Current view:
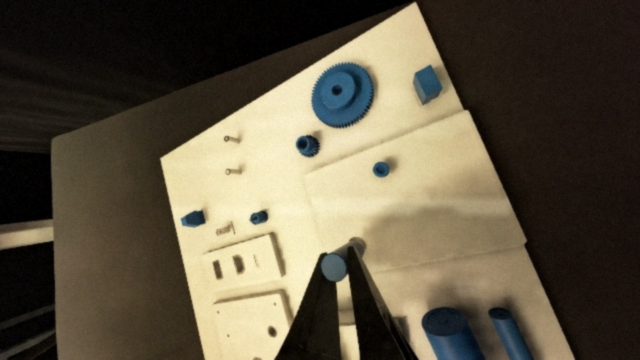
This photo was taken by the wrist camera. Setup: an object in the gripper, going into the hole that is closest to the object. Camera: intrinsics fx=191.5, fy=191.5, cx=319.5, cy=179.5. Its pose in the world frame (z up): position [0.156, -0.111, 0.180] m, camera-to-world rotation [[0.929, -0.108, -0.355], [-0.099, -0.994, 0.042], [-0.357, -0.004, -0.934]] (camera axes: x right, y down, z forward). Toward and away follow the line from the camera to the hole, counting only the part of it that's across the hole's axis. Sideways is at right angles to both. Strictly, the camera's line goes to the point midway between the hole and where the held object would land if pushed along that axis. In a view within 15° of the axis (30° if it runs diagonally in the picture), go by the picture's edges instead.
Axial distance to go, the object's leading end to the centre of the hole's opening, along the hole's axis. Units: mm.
Can't tell exactly from this far: about 19 to 39 mm. A closer look would settle it.

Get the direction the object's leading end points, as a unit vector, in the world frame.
[0.04, -0.14, -0.99]

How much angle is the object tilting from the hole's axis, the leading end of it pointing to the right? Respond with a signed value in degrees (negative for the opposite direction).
6.5

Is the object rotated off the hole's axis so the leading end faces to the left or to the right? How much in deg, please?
Right, 6.5°

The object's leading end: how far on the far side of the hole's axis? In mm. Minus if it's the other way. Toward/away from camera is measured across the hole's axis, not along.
-3.3

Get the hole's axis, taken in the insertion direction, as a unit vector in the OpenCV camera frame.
[0.36, 0.00, 0.93]

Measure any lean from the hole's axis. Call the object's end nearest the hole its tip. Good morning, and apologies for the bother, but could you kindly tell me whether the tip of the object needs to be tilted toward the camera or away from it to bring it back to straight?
Toward

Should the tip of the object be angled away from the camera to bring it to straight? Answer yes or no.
no

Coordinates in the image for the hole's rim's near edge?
(361, 238)

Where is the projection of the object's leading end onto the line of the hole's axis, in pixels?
(352, 254)

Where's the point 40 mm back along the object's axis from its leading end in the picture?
(338, 263)

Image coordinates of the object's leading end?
(354, 251)

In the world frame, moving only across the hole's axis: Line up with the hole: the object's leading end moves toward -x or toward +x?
-x

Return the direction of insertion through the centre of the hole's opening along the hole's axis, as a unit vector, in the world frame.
[0.00, 0.00, -1.00]

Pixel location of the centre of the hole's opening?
(357, 245)

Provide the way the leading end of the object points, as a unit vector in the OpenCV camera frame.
[0.41, 0.14, 0.90]
